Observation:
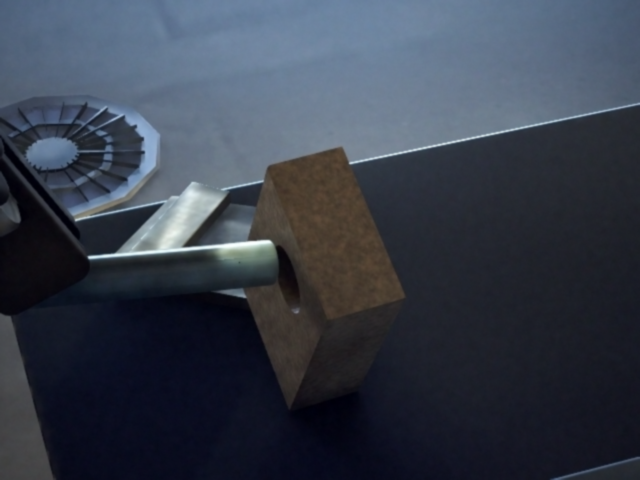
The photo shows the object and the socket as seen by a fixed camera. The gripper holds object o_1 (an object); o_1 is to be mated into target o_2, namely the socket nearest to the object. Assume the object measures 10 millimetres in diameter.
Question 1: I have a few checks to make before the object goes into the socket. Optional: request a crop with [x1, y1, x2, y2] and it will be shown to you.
[70, 140, 310, 380]
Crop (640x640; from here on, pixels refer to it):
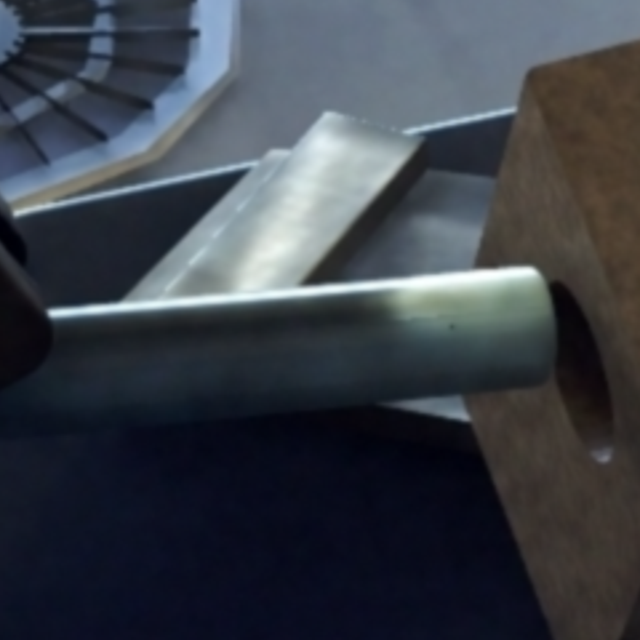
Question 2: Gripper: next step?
Tilt the object's rear end 10° down in the image and 4° farther from the camera, pivoting on its leading end. Move the object 4 mm down in the image and 3 mm farther from the camera. Then guide it straight in.
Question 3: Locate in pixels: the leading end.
(538, 326)
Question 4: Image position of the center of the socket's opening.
(578, 371)
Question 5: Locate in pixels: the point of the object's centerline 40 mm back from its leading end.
(58, 371)
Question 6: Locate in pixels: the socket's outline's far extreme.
(555, 377)
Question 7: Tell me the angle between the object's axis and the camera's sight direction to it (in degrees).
72°
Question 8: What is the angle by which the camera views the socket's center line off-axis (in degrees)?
75°
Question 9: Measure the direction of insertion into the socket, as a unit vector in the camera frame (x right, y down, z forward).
[0.92, -0.26, 0.29]
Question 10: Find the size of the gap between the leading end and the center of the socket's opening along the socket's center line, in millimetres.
3 mm
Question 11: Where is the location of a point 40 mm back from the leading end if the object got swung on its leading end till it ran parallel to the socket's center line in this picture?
(69, 457)
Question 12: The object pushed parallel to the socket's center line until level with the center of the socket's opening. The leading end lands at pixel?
(572, 317)
